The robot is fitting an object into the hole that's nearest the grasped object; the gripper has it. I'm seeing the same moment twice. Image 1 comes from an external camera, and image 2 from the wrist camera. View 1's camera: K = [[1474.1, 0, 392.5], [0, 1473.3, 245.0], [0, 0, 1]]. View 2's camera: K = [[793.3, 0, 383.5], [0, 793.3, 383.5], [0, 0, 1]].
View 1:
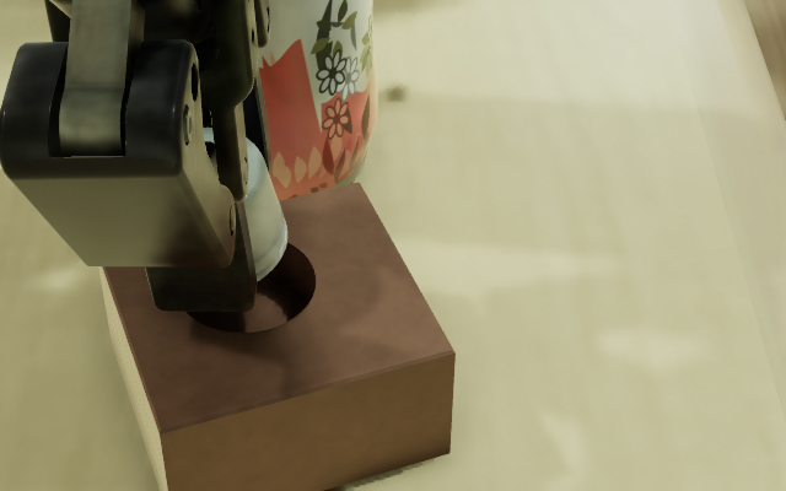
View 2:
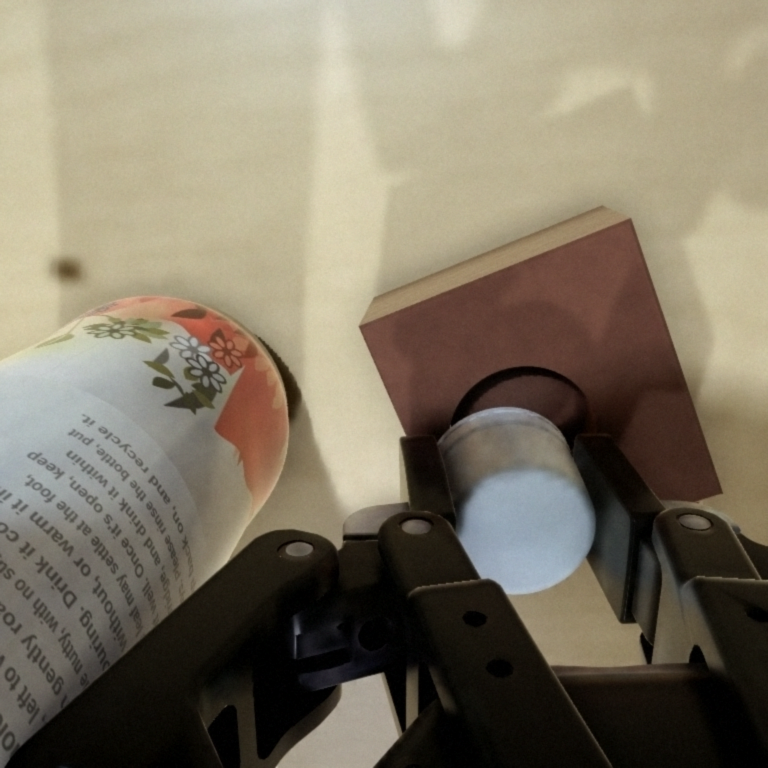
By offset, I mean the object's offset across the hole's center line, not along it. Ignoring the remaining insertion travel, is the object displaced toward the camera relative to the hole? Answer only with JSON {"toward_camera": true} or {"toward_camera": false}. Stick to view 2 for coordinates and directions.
{"toward_camera": false}
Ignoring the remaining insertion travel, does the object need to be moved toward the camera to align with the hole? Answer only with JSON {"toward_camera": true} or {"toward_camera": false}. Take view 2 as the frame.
{"toward_camera": true}
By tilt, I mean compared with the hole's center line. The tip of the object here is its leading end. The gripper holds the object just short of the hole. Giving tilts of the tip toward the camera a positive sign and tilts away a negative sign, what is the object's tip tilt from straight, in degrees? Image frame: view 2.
+7°
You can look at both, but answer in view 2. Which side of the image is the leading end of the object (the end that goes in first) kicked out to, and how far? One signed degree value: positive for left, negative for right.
5°
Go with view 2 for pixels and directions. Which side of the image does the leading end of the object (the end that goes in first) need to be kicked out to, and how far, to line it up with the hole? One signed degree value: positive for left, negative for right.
-5°
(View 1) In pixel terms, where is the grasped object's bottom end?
[220, 242]
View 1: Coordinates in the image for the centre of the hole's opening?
[245, 281]
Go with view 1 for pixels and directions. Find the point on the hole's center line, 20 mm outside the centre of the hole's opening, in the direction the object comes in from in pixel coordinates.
[240, 215]
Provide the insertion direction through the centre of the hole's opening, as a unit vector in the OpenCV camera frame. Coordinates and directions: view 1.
[-0.01, 0.74, 0.68]
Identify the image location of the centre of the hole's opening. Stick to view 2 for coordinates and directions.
[522, 435]
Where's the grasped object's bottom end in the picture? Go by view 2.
[498, 471]
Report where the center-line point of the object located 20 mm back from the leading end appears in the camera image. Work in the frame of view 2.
[515, 521]
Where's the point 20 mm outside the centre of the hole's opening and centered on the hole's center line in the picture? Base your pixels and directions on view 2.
[530, 470]
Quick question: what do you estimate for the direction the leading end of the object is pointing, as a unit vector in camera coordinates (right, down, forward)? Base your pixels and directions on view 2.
[-0.03, -0.39, 0.92]
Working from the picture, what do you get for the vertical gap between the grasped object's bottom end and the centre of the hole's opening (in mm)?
6.9 mm
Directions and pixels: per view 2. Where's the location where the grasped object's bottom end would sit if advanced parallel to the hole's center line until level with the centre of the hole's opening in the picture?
[496, 458]
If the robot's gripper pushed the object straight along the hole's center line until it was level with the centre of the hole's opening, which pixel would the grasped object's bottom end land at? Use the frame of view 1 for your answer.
[222, 264]
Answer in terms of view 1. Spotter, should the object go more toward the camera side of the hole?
Yes
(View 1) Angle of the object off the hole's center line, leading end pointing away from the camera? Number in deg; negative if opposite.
6
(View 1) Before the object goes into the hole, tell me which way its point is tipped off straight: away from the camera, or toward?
Away
